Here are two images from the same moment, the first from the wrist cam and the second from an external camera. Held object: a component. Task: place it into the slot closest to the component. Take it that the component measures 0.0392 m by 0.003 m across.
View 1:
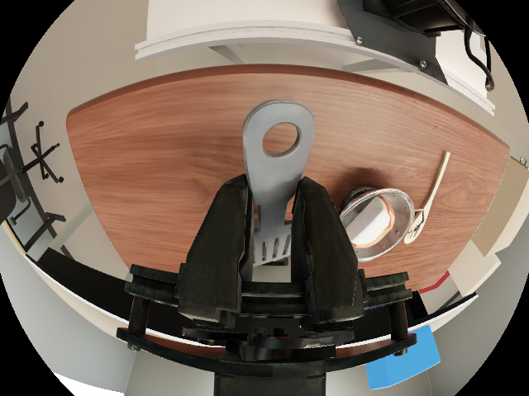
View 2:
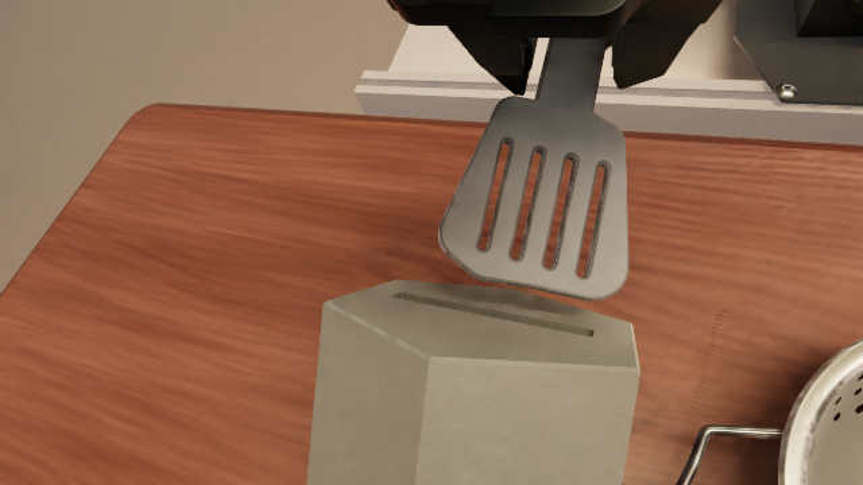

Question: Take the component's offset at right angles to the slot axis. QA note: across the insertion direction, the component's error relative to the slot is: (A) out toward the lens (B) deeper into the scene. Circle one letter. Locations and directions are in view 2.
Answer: A
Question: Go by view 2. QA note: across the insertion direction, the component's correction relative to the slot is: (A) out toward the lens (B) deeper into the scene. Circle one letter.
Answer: B
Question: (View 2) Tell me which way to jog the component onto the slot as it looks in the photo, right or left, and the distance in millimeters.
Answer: Left, 6.9 millimeters
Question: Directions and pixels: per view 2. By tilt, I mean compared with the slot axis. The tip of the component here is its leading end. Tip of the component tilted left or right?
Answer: Left
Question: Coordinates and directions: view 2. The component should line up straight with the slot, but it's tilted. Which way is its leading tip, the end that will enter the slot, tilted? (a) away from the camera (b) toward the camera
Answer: b
